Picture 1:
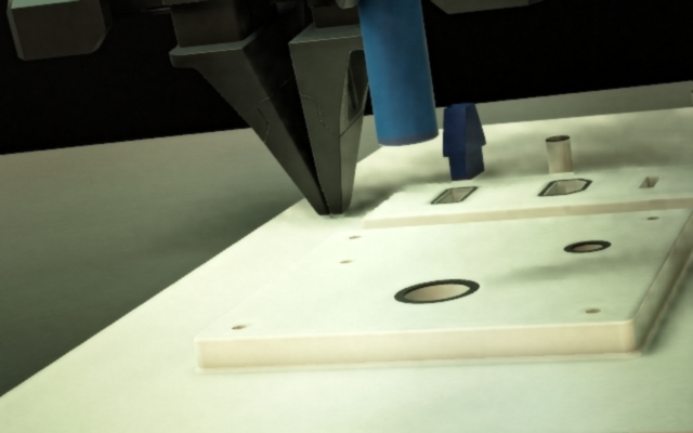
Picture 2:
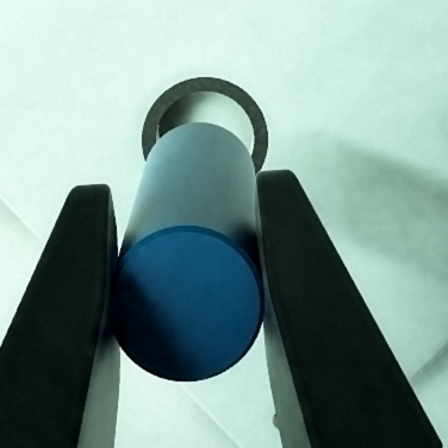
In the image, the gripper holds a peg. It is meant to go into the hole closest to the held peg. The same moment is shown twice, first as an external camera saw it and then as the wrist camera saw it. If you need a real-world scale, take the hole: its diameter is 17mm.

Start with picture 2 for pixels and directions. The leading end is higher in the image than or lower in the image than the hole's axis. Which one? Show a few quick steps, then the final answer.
Leading end at [199, 177], hole at [205, 140]
Gap along the axis ≈ 39.1 mm
Pushed straight in, it lands at [205, 116]
Its miss has a component of 23.6 px toward the top of the picture
Scale that way ≈ 5.71 px/mm
Offset = 23.6 / 5.71 = 4.1 mm
So: higher
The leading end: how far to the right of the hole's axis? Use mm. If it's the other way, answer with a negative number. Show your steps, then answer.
Leading end at [199, 177], hole at [205, 140]
Gap along the axis ≈ 39.1 mm
Pushed straight in, it lands at [205, 116]
Its miss has a component of 0.7 px right
Scale that way ≈ 5.75 px/mm
Offset = 0.7 / 5.75 = 0.1 mm
So: 0.1
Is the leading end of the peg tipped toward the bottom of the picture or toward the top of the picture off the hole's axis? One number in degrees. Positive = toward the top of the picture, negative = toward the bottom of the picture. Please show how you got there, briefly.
Leading end at [199, 177]
30 mm back along its center line: [192, 244]
If it were straight, that would be at [192, 247]
The difference has a component of 2.4 px toward the top of the picture
At about 8.59 px/mm, that's 2.4 / 8.59 = 0.3 mm
Its rear end leans asin(0.3 / 30) = 1° that way, so its leading end points toward the bottom of the picture
So: -1
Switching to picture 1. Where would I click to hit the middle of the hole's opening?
[436, 291]
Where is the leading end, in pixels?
[408, 140]
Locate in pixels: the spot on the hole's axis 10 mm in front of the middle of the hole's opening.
[431, 253]
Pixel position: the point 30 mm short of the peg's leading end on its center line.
[391, 22]
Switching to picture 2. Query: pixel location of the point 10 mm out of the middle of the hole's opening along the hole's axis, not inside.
[203, 154]
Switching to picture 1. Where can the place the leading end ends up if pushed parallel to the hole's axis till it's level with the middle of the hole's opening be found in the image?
[429, 288]
